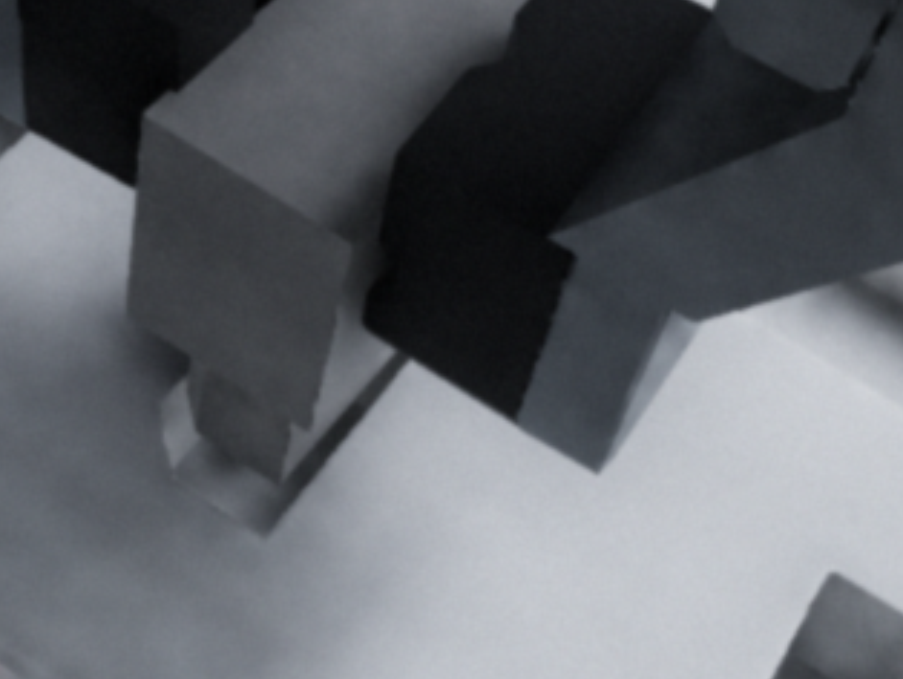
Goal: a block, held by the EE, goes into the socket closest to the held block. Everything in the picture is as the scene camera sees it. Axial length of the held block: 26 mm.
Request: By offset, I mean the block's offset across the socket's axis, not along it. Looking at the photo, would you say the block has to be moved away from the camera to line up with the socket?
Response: No
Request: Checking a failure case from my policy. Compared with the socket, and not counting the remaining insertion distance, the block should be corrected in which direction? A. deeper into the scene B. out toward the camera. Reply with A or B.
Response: B
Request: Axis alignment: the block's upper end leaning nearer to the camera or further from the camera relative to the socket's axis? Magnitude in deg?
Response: 0 degrees
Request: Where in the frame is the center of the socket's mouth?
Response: [285, 386]
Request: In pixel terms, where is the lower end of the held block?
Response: [302, 361]
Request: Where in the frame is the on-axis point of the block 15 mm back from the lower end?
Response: [337, 201]
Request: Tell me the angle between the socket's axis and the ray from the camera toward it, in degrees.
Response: 36 degrees
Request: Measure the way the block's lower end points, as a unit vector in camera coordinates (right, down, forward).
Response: [-0.19, 0.61, 0.77]
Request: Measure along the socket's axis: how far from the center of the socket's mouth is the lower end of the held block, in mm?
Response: 1.1 mm
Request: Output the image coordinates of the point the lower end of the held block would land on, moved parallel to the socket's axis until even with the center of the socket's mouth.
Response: [299, 371]
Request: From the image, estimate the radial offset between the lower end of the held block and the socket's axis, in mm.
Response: 1.5 mm
